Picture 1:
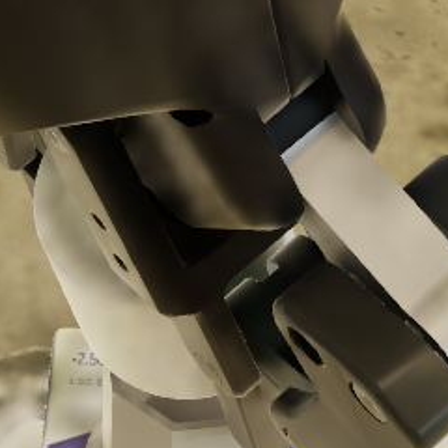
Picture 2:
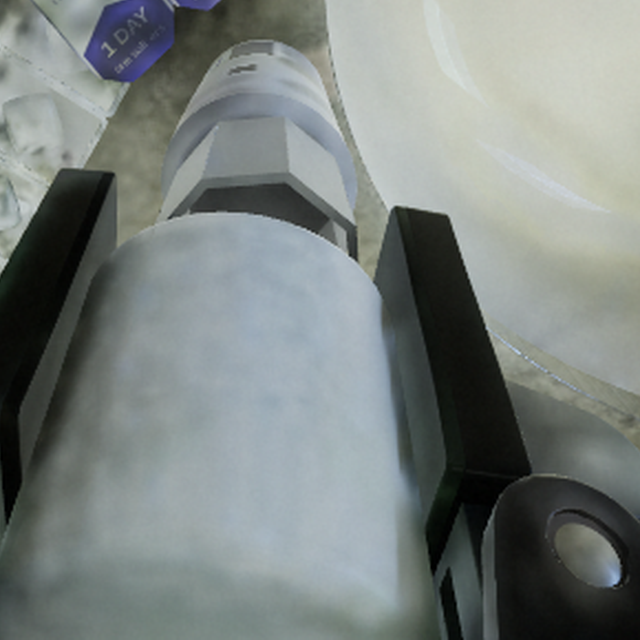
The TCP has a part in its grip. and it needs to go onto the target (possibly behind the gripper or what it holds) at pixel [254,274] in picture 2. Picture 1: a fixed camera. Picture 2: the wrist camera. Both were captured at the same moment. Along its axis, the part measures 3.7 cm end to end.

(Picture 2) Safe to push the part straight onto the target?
Not yet. Swing the part's back end 15° towards the camera, pivoting on its leading end. Shift the part 1.6 mm right. Then push it straight on.
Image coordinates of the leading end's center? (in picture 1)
(191, 295)
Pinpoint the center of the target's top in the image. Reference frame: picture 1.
(197, 350)
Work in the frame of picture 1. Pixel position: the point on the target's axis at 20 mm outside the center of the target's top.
(202, 275)
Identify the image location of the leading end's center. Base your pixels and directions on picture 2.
(237, 326)
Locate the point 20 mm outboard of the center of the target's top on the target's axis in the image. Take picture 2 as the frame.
(249, 356)
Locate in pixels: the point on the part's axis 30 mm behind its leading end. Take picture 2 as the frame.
(206, 599)
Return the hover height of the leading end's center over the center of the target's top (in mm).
13.4 mm
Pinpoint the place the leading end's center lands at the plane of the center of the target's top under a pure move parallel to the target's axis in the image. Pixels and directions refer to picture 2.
(241, 275)
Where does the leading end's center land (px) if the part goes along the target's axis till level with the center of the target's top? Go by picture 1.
(188, 344)
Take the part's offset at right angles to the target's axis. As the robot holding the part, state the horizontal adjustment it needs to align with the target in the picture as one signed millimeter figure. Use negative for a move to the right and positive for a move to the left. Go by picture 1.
-1.4 mm
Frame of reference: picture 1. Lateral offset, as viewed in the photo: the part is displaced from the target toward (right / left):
Left
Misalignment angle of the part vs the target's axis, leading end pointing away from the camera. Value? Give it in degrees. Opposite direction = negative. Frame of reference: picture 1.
10
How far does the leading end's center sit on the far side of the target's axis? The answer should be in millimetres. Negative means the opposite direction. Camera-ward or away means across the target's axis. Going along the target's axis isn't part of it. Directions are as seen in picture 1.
0.9
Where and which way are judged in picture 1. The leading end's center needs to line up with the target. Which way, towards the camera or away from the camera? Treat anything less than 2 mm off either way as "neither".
neither
